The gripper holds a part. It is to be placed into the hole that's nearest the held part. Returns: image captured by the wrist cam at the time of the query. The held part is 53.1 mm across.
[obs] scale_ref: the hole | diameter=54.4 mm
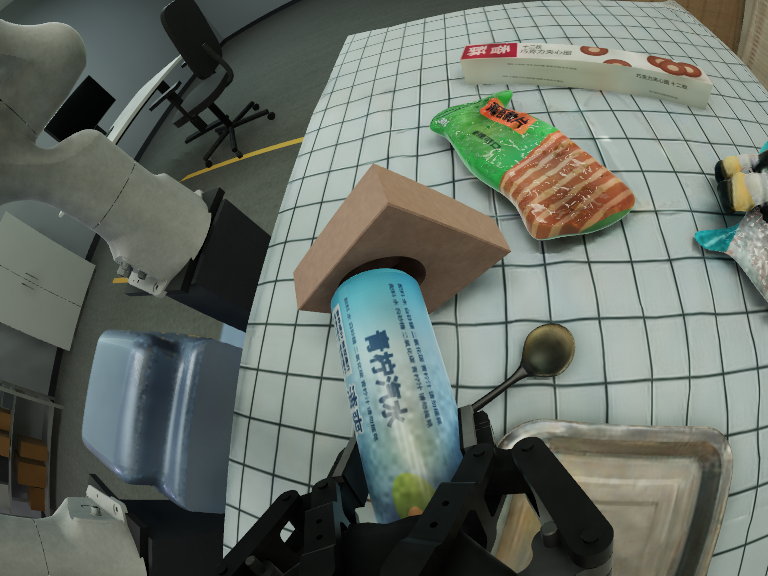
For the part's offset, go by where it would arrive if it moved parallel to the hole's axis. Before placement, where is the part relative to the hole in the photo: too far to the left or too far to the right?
It's too far to the left.
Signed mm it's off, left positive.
6 mm
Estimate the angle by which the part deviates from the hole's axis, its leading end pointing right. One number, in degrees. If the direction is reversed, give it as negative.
1
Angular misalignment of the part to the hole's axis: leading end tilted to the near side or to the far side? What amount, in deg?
0°
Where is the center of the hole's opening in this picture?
(382, 284)
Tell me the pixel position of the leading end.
(373, 290)
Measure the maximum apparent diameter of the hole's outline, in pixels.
91 px
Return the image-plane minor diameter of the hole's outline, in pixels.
46 px
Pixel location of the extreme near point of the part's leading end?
(367, 269)
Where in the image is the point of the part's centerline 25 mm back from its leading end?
(383, 328)
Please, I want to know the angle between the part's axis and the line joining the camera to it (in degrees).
61°
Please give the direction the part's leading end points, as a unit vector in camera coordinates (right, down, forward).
[-0.23, -0.84, 0.49]
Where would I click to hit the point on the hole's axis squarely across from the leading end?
(383, 288)
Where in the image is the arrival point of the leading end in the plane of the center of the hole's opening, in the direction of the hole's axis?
(372, 287)
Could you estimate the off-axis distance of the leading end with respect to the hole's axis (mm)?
6 mm
